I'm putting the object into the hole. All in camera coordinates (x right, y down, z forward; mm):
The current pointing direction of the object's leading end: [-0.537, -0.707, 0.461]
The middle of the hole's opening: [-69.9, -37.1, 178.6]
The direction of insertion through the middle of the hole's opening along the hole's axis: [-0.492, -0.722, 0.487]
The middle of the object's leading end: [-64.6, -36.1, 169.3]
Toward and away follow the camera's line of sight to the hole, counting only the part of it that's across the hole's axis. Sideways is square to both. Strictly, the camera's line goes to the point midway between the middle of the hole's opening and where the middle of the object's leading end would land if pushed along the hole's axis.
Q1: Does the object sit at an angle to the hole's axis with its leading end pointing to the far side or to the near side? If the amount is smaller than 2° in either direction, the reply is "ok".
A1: ok
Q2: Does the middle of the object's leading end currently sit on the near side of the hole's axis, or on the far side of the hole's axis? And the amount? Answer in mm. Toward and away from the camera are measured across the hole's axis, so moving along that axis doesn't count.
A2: Near side, 7 mm
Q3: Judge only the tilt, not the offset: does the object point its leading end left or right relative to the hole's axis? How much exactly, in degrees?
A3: Left, 3.0°
